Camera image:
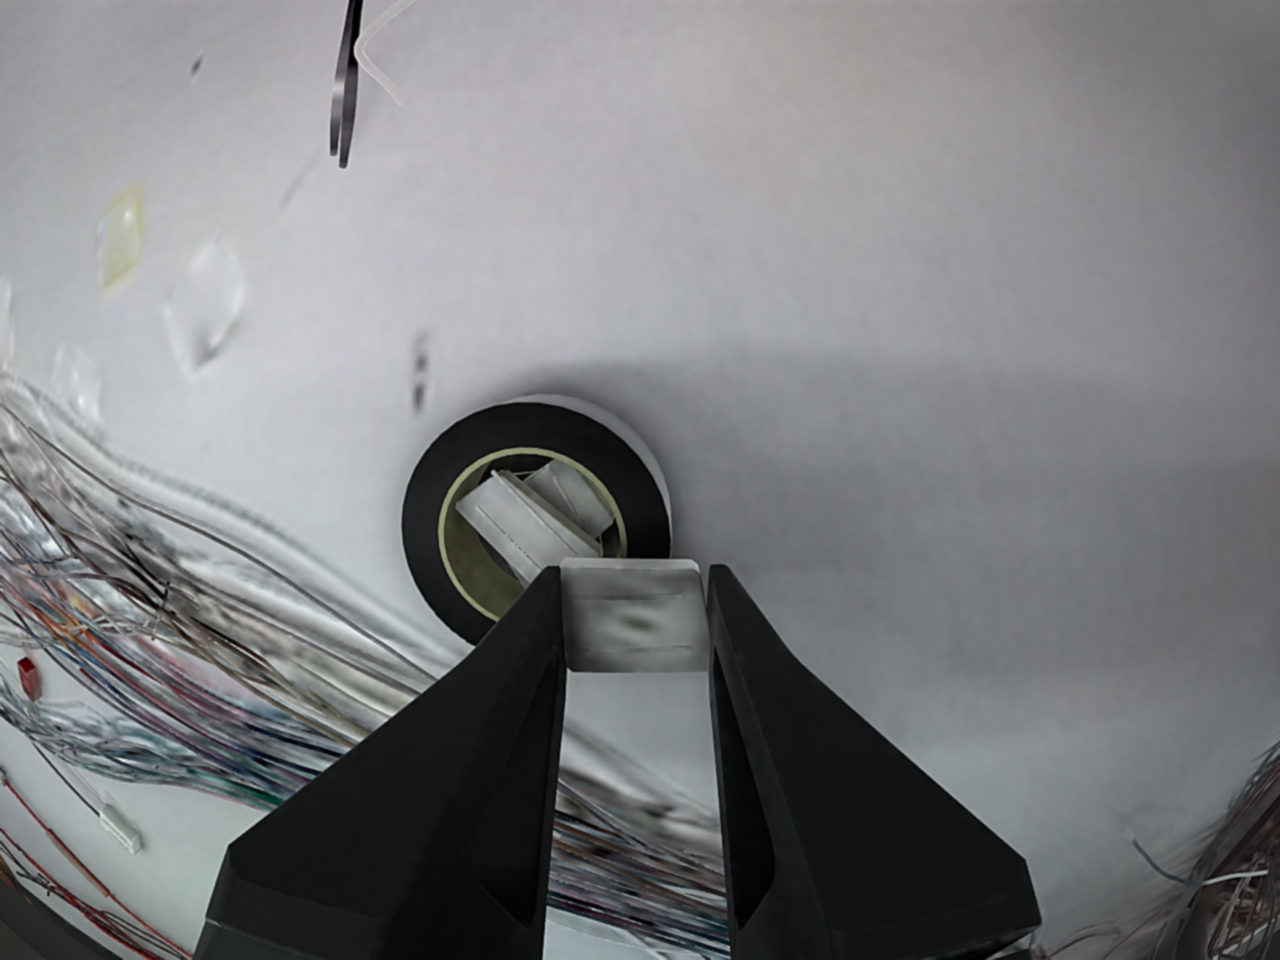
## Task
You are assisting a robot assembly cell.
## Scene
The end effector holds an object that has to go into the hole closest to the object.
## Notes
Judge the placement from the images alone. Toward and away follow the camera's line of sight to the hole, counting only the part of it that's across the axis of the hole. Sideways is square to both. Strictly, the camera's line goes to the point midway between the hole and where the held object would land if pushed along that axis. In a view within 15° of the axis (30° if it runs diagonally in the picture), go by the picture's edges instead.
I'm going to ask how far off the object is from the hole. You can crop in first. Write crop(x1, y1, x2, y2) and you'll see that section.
crop(260, 190, 990, 920)
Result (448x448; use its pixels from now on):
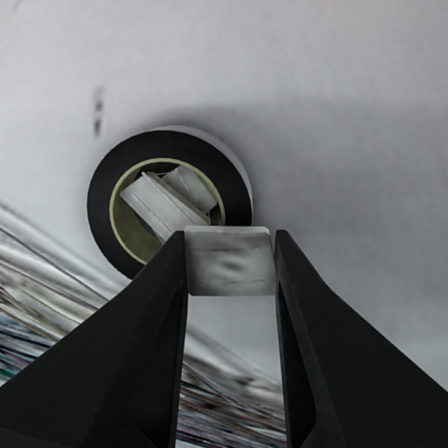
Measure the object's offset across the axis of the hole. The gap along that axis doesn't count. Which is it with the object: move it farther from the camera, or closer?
Move it closer to the camera, 2.0 mm.
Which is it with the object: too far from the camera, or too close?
Too far from the camera, 2.0 mm.
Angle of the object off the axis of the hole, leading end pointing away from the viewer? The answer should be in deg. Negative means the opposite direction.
8
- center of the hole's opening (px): (165, 217)
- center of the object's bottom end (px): (231, 256)
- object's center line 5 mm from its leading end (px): (231, 261)
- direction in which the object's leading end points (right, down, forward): [0.03, -0.07, 1.00]
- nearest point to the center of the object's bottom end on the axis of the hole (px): (160, 224)
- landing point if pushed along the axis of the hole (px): (232, 248)
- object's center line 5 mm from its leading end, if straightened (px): (230, 263)
